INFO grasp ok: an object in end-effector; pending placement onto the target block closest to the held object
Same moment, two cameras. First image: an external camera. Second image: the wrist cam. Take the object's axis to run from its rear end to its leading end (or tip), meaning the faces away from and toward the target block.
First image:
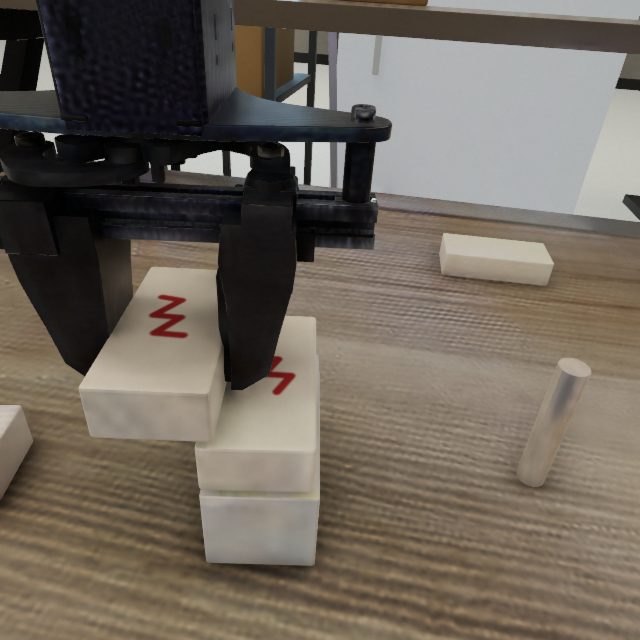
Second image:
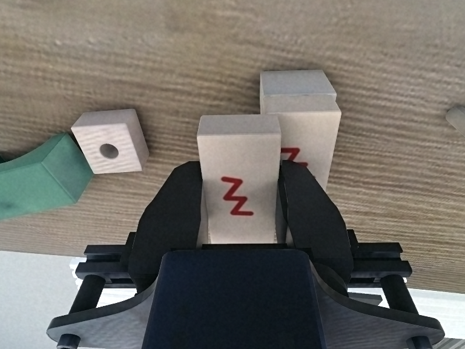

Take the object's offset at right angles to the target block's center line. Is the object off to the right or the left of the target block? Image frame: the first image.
It's off to the left.
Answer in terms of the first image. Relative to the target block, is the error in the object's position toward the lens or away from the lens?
Away from the lens
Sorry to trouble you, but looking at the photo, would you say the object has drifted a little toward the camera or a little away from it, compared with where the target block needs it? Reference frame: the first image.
away
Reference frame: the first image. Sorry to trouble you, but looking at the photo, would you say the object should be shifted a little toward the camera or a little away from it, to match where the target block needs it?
toward
